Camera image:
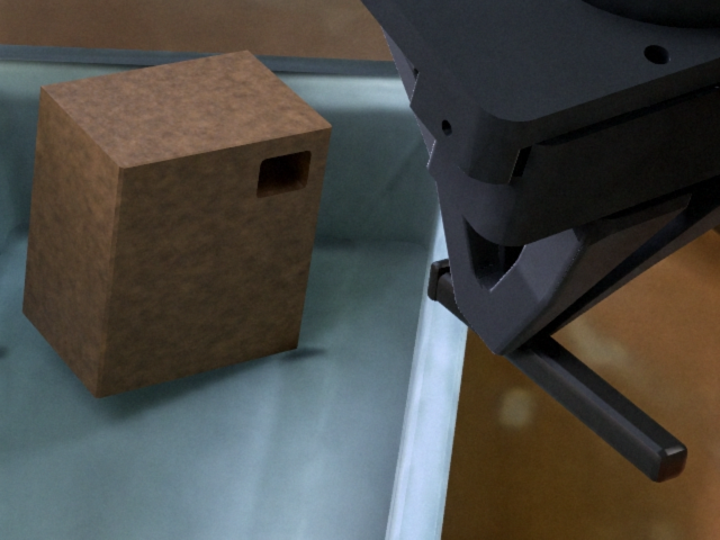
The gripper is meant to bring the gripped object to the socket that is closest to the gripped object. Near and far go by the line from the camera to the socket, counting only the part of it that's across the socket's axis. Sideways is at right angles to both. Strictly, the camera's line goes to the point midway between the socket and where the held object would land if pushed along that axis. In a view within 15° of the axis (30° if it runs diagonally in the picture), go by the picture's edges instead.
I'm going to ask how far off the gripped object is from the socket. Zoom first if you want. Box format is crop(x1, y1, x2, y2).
crop(190, 0, 620, 430)
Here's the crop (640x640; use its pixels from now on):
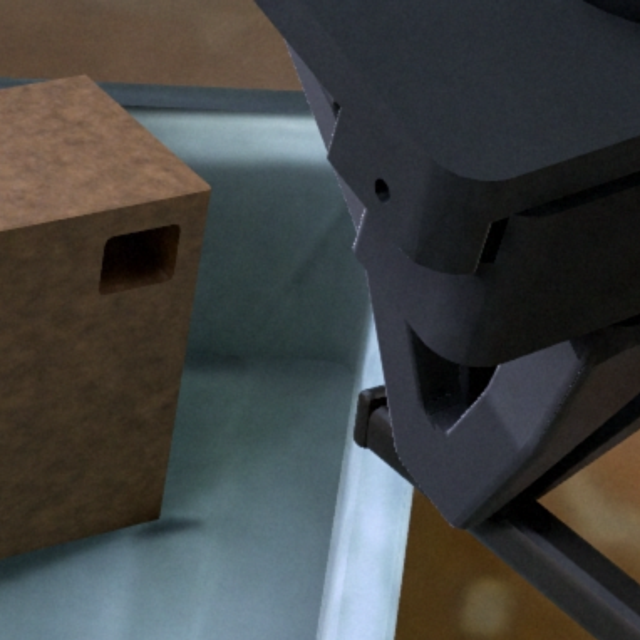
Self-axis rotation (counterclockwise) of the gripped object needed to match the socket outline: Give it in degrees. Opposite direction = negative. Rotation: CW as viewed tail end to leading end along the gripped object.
-1
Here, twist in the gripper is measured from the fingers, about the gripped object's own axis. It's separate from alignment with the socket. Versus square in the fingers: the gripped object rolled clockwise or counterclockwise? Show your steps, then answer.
Across its leading end, its midline runs from (383, 432) to (391, 379)
Square in the fingers, that would run from (386, 431) to (388, 379)
So it's rolled about 6° clockwise
Answer: clockwise
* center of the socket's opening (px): (139, 259)
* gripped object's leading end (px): (387, 405)
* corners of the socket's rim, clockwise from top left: (105, 238), (181, 222), (172, 280), (97, 296)
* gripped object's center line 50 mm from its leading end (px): (633, 607)
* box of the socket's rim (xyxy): [97, 222, 181, 296]
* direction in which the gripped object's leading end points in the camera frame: [-0.56, -0.48, 0.68]
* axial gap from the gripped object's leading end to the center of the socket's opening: 54.8 mm
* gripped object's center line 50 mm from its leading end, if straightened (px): (626, 624)
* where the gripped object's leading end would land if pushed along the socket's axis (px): (161, 199)
